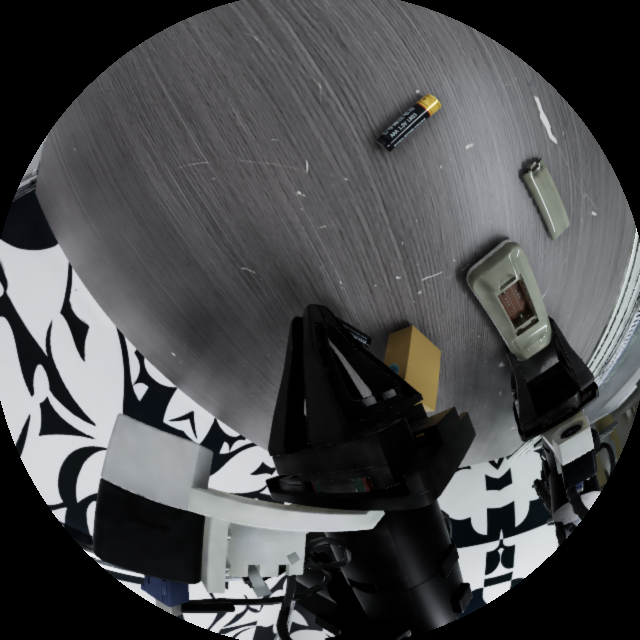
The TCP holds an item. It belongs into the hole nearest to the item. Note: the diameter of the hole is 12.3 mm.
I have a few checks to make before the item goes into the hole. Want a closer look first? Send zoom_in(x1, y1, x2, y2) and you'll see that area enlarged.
zoom_in(310, 320, 410, 420)
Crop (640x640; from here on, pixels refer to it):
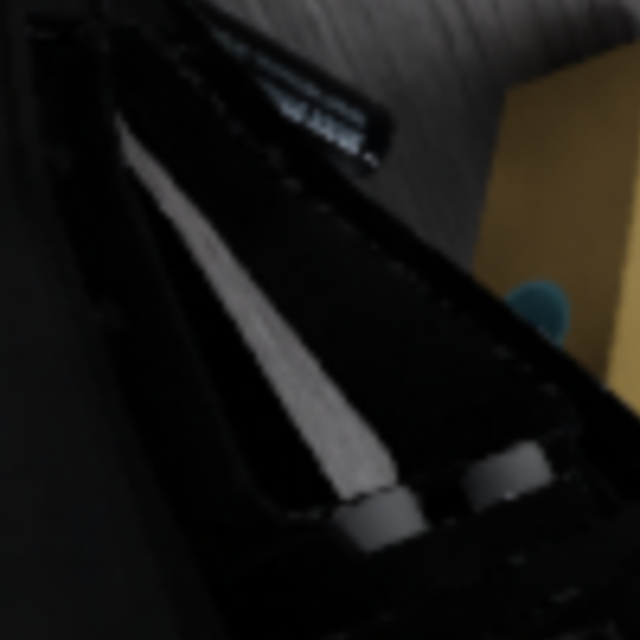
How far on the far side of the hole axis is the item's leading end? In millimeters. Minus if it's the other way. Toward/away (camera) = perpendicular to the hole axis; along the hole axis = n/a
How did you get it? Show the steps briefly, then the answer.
Leading end at (365, 144), hole at (521, 335)
Gap along the axis ≈ 26.7 mm
Pushed straight in, it lands at (517, 251)
Its miss has a component of 50.3 px to the far side
Scale that way ≈ 5.23 px/mm
Offset = 50.3 / 5.23 = 9.6 mm
Answer: 9.6
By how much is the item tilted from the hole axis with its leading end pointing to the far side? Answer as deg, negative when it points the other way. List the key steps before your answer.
If it were straight, the item would be seen about 59° from end-on
It's seen about 53° from end-on
Its tail end leans 59 - 53 = 6° to the near side, so its leading end points to the far side
Answer: 6
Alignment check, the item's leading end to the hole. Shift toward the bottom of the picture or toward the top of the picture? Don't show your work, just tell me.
down
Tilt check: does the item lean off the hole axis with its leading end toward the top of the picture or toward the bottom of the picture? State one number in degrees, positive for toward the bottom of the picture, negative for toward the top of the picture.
-4
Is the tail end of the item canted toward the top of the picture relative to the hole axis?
no
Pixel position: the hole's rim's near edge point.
(549, 355)
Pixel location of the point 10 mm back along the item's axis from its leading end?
(301, 108)
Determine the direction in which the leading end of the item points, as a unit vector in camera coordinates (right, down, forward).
[0.80, 0.45, 0.40]
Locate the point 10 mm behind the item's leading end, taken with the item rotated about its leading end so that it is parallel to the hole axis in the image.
(301, 100)
